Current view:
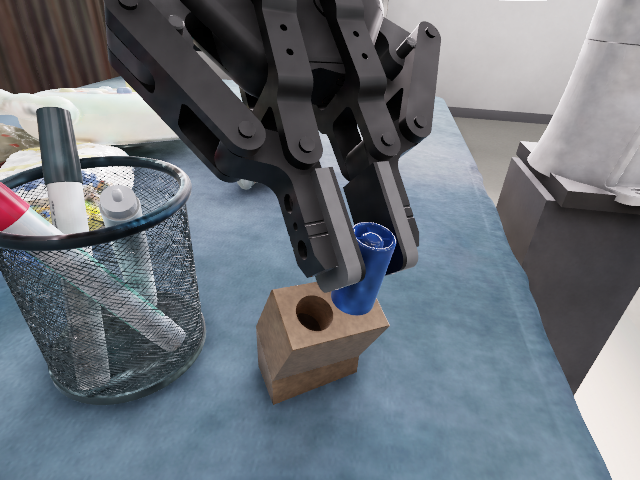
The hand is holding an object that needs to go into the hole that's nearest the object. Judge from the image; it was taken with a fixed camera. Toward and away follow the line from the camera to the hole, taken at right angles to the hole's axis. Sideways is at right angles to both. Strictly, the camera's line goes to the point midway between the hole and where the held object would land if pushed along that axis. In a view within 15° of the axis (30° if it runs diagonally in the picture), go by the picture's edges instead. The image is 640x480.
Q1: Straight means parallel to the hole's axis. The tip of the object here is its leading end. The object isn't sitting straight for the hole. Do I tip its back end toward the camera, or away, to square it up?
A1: Toward

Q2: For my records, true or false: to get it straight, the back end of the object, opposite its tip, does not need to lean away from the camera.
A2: True

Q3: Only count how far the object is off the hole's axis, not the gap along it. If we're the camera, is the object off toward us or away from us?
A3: toward us

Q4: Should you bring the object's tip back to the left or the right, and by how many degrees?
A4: The left, 13°

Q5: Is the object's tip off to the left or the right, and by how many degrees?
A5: The right, 13°

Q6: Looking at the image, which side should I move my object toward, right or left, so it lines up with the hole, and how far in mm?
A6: Left, 9.1 mm

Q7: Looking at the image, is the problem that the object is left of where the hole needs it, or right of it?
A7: It's right of it.

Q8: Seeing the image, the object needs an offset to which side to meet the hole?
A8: The left
